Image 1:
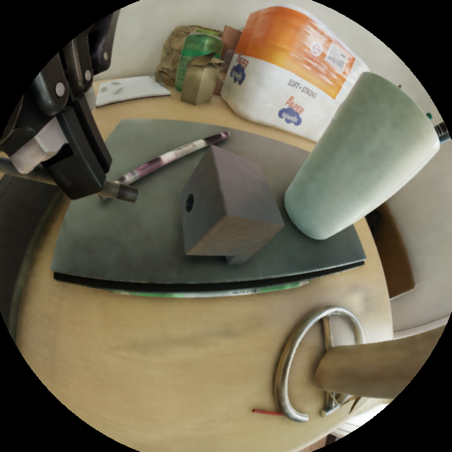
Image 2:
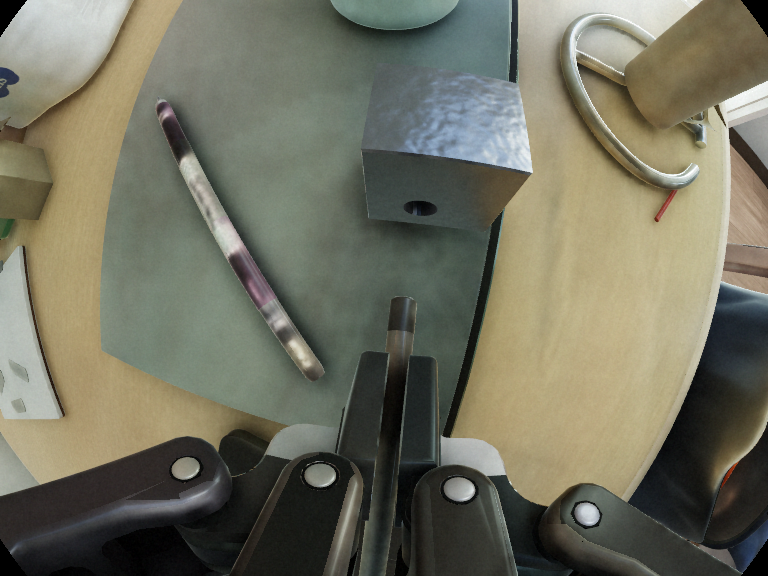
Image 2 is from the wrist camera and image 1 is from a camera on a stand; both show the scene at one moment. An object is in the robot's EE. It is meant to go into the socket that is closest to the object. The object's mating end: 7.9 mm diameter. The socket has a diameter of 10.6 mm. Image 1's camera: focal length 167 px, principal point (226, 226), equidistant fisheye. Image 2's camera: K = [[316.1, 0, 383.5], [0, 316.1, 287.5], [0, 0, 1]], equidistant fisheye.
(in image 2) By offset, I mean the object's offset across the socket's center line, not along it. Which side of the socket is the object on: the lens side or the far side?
the far side

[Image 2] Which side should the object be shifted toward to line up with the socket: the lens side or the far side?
the lens side

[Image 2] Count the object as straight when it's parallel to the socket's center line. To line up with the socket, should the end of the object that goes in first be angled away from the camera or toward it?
toward

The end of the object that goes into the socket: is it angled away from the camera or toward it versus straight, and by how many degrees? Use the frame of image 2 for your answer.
Away from the camera, 7°

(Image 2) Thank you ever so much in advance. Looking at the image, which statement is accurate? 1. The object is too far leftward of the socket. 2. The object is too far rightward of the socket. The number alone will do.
1

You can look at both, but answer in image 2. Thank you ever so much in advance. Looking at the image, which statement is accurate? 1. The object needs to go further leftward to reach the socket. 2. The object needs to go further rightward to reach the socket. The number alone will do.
2

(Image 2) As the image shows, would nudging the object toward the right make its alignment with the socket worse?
No
